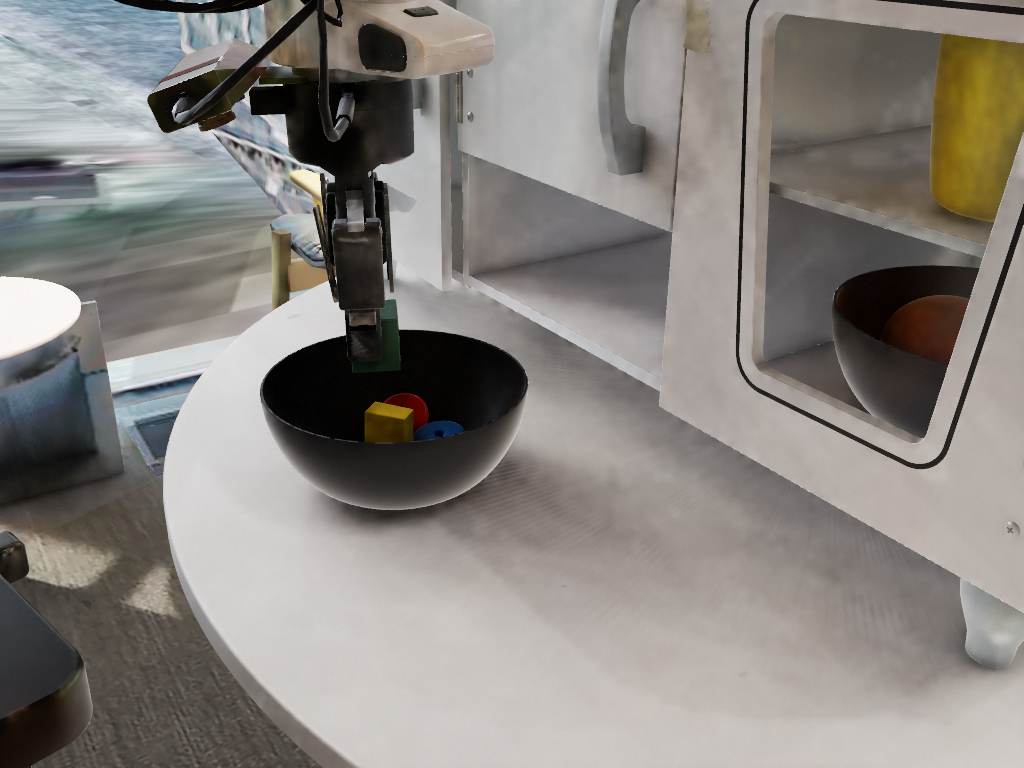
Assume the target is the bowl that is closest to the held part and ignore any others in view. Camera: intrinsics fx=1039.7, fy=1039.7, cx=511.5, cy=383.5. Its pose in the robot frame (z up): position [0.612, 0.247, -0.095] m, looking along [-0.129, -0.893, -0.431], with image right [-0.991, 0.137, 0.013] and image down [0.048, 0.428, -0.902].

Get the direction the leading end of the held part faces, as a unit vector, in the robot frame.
[-0.02, 0.01, -1.00]

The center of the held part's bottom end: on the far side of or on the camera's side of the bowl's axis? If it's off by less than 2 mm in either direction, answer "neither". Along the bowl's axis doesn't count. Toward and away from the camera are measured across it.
Far side

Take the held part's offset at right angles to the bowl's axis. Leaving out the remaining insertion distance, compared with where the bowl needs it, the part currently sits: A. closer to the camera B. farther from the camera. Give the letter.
B

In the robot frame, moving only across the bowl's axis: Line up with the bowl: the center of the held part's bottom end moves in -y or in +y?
+y

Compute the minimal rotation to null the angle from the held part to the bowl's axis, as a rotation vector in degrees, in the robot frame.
[-1, -1, 0]

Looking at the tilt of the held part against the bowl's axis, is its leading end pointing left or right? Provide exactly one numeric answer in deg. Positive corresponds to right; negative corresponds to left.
1

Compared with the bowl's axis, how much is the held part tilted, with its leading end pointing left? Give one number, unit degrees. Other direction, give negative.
-1

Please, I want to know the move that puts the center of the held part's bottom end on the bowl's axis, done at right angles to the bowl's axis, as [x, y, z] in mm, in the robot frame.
[-11.8, 19.0, 0.0]
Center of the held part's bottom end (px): [376, 360]
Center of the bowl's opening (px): [395, 380]
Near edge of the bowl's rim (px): [399, 442]
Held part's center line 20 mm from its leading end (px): [374, 332]
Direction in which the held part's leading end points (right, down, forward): [0.00, 0.91, 0.42]
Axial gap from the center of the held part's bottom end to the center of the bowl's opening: 5.8 mm
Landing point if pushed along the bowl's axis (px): [376, 368]
